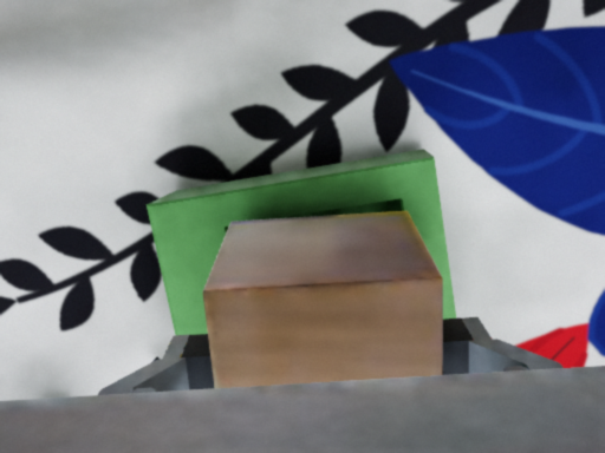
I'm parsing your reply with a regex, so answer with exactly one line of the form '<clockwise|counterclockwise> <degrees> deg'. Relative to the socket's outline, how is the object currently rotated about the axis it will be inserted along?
clockwise 7 deg

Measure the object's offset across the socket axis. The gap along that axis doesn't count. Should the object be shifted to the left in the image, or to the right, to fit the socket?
It should be shifted to the right.

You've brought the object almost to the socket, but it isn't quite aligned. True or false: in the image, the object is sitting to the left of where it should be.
True

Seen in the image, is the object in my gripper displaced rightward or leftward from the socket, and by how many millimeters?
Leftward, 1.1 mm

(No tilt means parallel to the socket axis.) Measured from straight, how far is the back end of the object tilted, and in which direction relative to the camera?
6°, away from the camera

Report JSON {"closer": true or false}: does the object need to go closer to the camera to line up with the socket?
{"closer": false}

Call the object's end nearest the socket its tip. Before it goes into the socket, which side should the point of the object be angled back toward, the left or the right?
It should be angled back toward the right.
